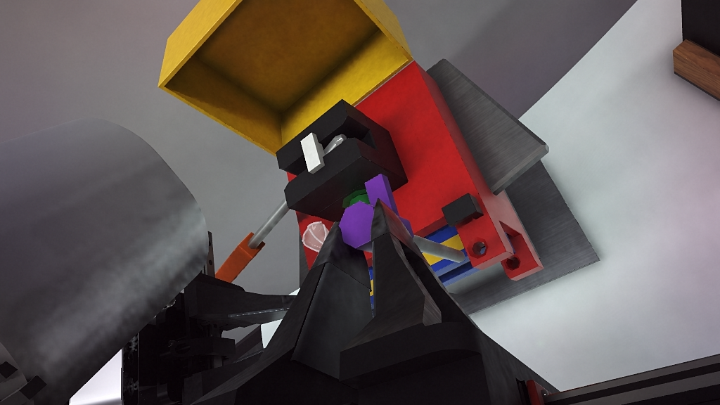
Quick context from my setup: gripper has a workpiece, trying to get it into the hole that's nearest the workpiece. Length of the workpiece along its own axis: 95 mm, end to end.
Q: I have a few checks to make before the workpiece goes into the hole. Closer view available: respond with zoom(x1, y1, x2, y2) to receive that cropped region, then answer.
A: zoom(420, 210, 520, 310)
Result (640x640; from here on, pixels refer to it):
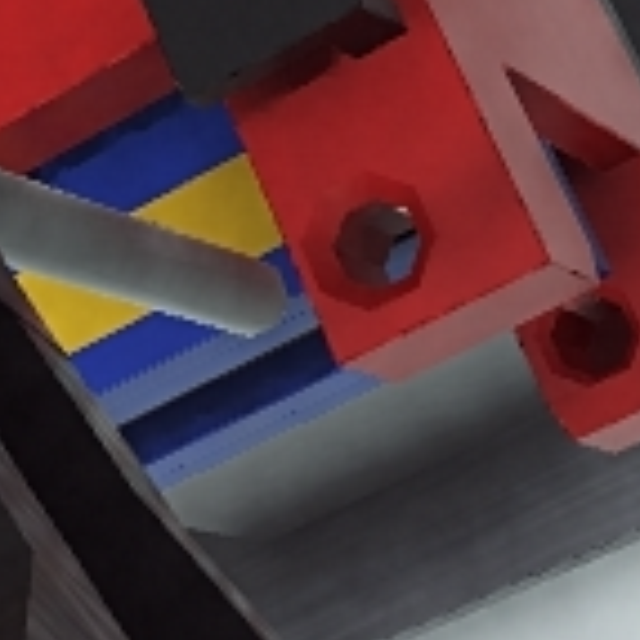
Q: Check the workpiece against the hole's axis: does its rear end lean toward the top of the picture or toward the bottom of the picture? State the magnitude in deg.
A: 0.6 deg down
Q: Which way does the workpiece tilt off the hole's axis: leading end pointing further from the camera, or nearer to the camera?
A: further
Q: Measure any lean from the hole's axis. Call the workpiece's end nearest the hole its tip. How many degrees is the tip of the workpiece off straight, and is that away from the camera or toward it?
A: 1.5°, away from the camera
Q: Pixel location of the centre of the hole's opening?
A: (367, 240)
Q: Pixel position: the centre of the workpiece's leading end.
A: (275, 304)
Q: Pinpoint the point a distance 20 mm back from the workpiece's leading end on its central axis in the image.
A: (173, 272)
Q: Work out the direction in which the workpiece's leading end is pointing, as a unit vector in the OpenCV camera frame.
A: [0.58, 0.23, 0.78]
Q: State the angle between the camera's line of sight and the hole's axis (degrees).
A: 23.7
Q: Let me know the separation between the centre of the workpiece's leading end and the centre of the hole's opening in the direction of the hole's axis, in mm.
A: 13
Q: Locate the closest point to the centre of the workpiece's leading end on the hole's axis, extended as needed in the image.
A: (305, 214)
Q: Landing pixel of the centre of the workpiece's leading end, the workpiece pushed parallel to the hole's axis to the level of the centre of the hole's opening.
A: (338, 326)
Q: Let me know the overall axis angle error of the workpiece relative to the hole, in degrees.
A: 1.7
